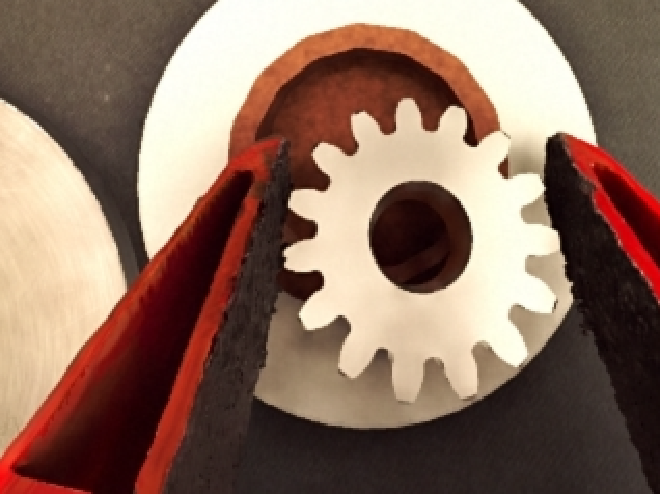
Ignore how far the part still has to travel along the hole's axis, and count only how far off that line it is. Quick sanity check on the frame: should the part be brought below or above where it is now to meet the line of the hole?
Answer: Above
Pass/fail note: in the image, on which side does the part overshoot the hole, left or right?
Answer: Right
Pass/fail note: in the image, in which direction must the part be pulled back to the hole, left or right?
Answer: Left
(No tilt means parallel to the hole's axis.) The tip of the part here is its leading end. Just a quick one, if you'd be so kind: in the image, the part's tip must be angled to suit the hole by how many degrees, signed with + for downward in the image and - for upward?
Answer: -13°
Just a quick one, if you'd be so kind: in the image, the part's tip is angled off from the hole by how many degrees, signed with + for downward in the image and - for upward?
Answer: +13°
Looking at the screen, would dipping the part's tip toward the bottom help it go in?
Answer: No
